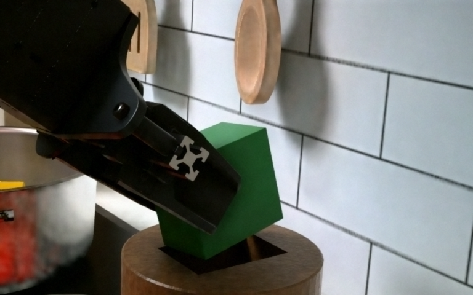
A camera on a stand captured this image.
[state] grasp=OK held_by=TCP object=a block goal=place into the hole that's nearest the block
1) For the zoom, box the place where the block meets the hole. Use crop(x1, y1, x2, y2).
crop(120, 85, 330, 295)
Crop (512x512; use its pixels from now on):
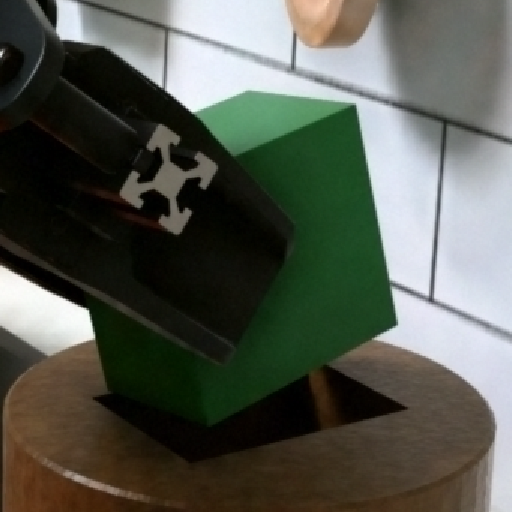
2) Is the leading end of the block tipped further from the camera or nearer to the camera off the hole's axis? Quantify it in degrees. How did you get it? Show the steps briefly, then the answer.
If it were straight, the block would be seen about 69° from end-on
It's seen about 67° from end-on
Its rear end leans 69 - 67 = 2° nearer to the camera, so its leading end points further from the camera
Answer: 2 degrees further
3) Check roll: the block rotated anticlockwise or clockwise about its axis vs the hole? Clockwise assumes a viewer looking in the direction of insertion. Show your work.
Across its leading end, its midline runs from (156, 408) to (344, 311)
Matched to the hole, that would run from (150, 406) to (349, 313)
So it's rolled about 4° anticlockwise
Answer: anticlockwise
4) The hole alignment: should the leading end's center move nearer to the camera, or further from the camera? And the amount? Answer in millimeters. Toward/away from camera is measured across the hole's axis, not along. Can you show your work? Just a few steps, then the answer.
Leading end at (253, 358), hole at (250, 403)
Gap along the axis ≈ 7.4 mm
Pushed straight in, it lands at (251, 402)
Its miss has a component of 0.8 px further from the camera
Scale that way ≈ 2.44 px/mm
Offset = 0.8 / 2.44 = 0.3 mm
Answer: 0.3 mm nearer
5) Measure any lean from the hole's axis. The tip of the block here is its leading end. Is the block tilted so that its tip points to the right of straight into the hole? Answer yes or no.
yes
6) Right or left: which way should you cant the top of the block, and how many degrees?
Right, 13 degrees
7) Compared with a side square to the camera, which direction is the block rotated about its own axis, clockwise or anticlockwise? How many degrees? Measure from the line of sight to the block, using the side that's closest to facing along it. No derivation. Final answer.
35 degrees anticlockwise
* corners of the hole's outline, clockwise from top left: (90, 397), (302, 352), (410, 408), (190, 463)
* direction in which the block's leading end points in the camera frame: [0.19, 0.94, 0.29]
